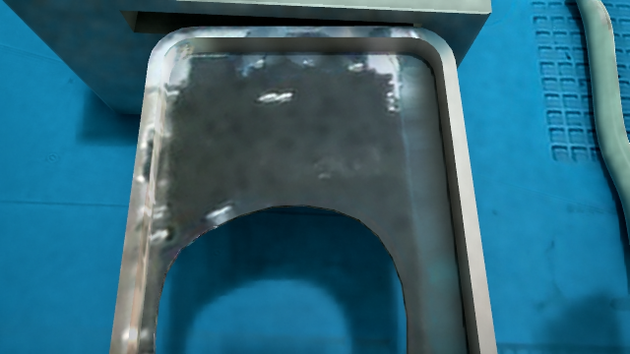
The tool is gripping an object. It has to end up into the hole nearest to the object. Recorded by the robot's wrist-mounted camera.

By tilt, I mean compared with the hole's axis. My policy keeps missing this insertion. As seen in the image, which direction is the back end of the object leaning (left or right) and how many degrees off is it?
Right, 3 degrees
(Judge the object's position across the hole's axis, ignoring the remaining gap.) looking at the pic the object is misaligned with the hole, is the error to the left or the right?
to the right
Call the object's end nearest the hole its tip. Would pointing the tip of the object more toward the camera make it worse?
No
